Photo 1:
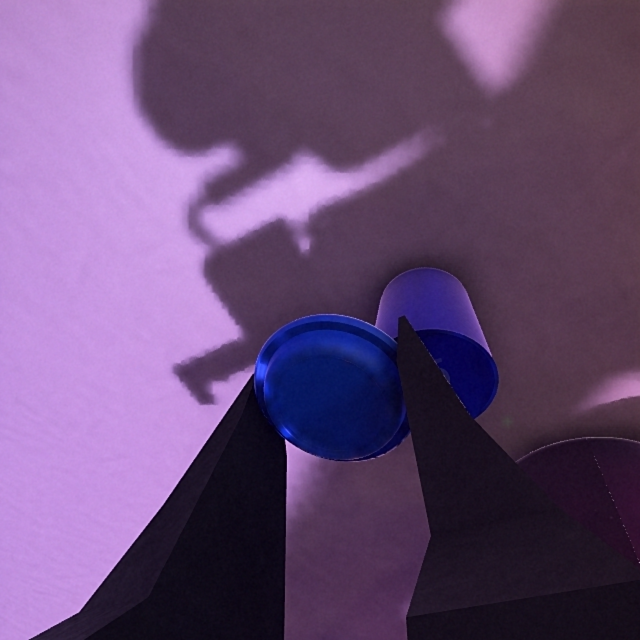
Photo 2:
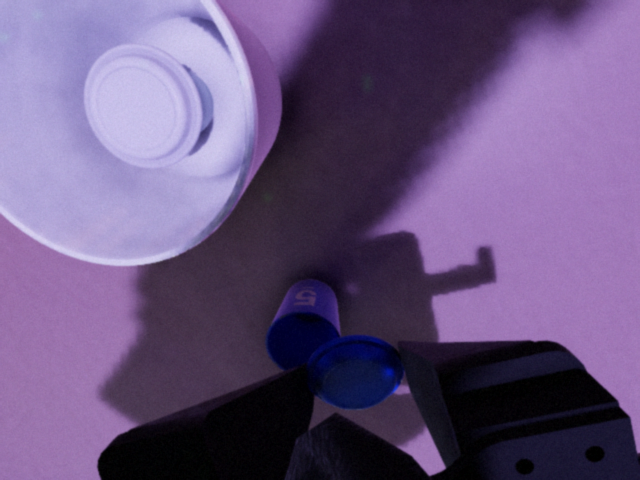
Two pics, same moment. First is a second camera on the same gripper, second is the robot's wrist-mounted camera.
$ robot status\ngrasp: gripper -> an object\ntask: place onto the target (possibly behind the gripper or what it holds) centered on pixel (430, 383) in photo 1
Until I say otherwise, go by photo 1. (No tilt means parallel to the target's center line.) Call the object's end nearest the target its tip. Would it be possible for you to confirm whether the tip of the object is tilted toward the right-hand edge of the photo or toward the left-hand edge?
It is tilted toward the right-hand edge.

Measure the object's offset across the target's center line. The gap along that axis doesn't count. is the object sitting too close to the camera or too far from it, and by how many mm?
too close to the camera, 2.7 mm

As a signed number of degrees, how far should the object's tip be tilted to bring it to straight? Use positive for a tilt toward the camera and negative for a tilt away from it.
+7.6°

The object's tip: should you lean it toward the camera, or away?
toward

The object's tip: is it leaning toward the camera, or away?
away

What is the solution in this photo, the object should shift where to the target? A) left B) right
B
